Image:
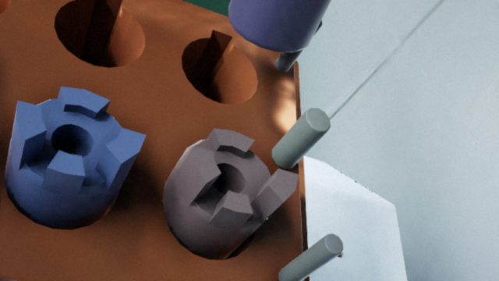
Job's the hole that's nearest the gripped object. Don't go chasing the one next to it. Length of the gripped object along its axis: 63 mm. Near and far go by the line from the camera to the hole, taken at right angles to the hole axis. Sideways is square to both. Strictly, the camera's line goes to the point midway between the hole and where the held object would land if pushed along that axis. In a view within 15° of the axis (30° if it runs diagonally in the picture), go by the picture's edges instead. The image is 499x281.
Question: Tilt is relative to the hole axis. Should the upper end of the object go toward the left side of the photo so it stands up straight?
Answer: No
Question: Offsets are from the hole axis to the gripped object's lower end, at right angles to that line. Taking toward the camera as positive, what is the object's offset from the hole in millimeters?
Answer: -5.6 mm
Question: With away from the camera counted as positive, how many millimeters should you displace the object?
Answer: -5.6 mm
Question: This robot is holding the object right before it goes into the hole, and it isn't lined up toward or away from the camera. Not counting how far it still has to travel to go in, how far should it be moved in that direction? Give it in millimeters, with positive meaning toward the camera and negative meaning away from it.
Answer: +5.6 mm
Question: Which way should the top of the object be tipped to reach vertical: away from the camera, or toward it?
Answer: toward
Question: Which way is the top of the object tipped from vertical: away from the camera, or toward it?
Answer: away
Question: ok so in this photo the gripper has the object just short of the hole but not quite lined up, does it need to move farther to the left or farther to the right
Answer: farther to the left
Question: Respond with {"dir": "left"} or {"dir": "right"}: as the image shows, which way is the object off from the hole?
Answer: {"dir": "right"}
